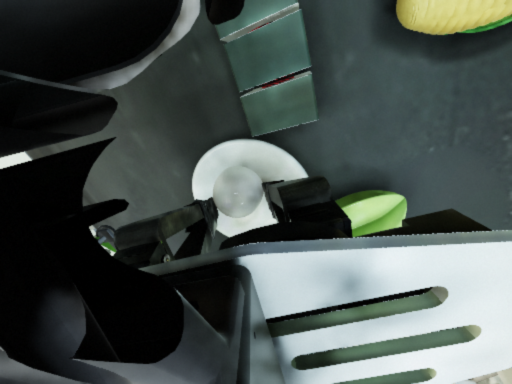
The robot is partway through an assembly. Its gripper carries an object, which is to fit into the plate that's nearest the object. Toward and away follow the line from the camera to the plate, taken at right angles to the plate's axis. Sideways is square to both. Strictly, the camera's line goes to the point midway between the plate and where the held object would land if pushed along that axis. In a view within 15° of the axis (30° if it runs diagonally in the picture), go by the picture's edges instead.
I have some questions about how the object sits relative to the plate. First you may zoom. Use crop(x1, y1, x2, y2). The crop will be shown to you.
crop(90, 70, 340, 320)
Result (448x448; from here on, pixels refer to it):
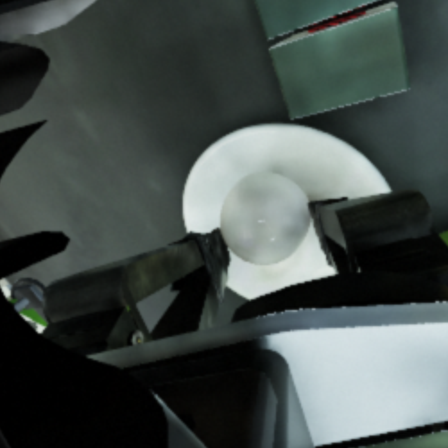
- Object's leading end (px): (268, 211)
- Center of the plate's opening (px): (285, 233)
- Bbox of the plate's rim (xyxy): [191, 140, 385, 306]
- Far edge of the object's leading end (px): (255, 242)
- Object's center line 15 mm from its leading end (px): (260, 229)
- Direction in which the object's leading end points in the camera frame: [0.16, -0.51, 0.84]
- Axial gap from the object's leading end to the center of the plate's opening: 1.5 mm
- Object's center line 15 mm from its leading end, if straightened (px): (259, 229)
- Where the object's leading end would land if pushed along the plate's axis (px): (269, 209)
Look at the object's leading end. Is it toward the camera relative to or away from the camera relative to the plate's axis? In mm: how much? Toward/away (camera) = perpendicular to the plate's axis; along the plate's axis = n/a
8.2 mm toward
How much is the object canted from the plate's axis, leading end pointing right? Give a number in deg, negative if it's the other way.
-2
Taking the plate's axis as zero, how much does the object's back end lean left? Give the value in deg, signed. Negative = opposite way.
-2
